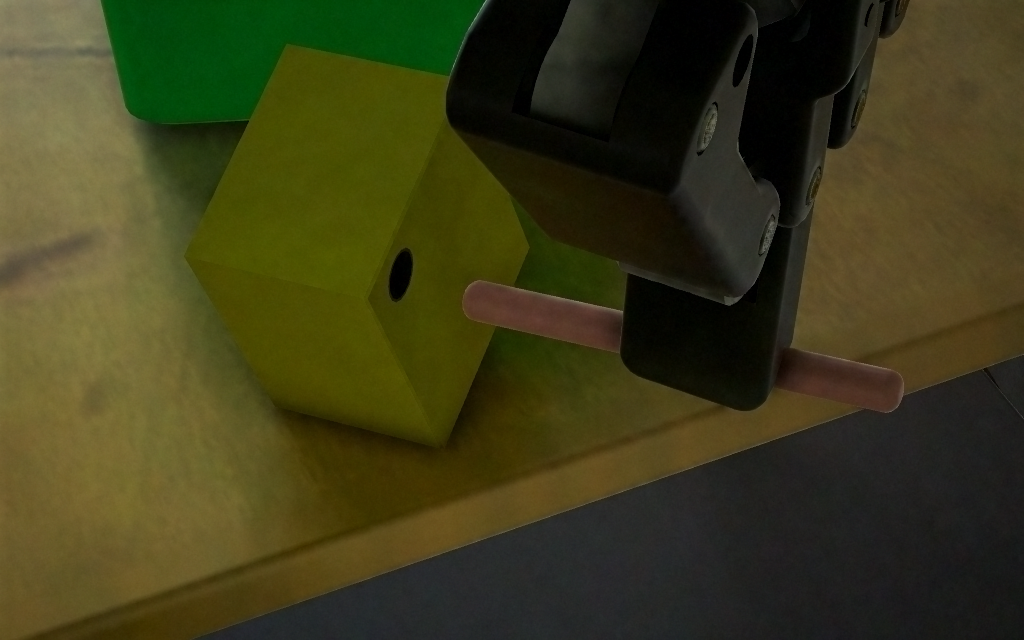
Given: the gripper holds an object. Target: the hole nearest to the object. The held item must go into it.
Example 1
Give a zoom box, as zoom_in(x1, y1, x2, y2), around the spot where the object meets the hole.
zoom_in(320, 80, 720, 480)
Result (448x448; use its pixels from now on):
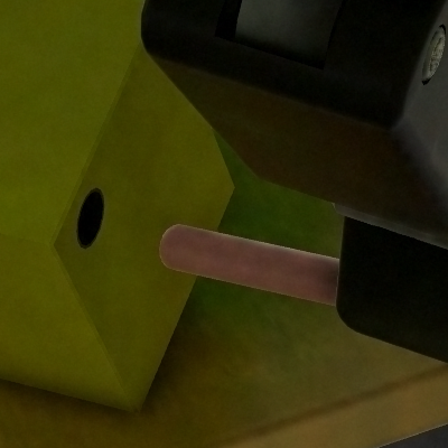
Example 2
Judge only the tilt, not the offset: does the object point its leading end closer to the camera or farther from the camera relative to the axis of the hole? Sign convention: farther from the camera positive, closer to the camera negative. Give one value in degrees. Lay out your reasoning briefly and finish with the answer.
If it were straight, the object would be seen about 68° from end-on
It's seen about 67° from end-on
Its tail end leans 68 - 67 = 1° closer to the camera, so its leading end points farther from the camera
So: 1
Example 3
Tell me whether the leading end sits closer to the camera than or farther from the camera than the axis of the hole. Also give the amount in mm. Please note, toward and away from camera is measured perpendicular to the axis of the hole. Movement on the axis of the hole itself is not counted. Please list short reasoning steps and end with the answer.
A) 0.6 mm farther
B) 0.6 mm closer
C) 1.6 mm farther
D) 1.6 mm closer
Leading end at (164, 244), hole at (90, 218)
Gap along the axis ≈ 11.6 mm
Pushed straight in, it lands at (83, 225)
Its miss has a component of 4.9 px closer to the camera
Scale that way ≈ 3.02 px/mm
Offset = 4.9 / 3.02 = 1.6 mm
So: D
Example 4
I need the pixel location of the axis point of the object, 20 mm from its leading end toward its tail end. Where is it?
(306, 275)
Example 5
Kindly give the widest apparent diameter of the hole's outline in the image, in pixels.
55 px
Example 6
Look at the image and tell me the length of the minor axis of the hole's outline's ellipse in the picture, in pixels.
22 px
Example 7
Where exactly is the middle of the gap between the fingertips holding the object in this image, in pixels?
(431, 315)
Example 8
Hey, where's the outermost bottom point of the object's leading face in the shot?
(159, 266)
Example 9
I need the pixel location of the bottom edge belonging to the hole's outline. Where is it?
(84, 245)
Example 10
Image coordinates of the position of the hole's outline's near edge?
(79, 215)
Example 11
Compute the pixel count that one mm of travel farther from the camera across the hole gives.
3.0
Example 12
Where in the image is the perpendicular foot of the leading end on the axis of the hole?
(170, 236)
